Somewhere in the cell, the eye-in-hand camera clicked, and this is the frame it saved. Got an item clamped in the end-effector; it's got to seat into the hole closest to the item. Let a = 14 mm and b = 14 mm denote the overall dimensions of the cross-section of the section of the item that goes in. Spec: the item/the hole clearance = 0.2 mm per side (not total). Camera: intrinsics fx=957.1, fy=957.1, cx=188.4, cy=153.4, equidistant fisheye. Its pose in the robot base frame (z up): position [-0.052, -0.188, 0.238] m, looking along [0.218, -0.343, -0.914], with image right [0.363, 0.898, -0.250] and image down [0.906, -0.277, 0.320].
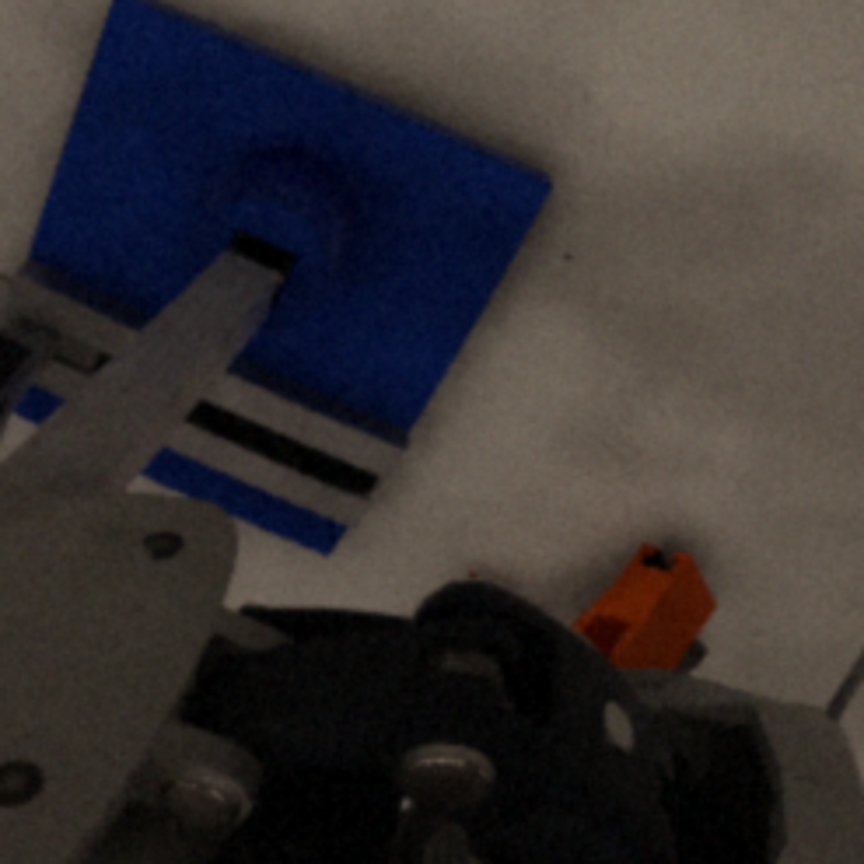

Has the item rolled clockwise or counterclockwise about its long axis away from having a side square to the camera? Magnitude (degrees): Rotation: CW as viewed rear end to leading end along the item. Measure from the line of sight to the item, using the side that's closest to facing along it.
counterclockwise, 20.7°
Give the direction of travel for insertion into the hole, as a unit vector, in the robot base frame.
[0.00, 0.00, -1.00]
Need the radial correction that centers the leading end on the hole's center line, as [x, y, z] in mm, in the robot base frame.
[0.4, 0.3, 0.0]
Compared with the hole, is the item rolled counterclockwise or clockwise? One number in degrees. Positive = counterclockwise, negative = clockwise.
5.4
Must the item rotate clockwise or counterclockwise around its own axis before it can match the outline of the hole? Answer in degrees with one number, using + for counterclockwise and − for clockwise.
-5.4
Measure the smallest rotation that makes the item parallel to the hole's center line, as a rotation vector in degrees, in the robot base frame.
[-7, 6, 0]
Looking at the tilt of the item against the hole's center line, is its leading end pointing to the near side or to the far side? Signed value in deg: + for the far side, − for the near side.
0.0
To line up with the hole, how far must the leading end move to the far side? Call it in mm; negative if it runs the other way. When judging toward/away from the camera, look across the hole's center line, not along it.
0.1
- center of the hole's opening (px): (255, 269)
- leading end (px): (245, 286)
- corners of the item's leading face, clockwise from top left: (226, 248), (281, 272), (263, 322), (210, 298)
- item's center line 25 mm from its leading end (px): (204, 330)
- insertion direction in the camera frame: [0.25, -0.32, 0.91]
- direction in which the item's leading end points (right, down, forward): [0.39, -0.25, 0.88]
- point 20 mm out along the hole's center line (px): (238, 307)
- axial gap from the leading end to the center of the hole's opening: 9.7 mm
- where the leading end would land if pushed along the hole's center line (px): (253, 268)
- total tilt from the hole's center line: 9.1°
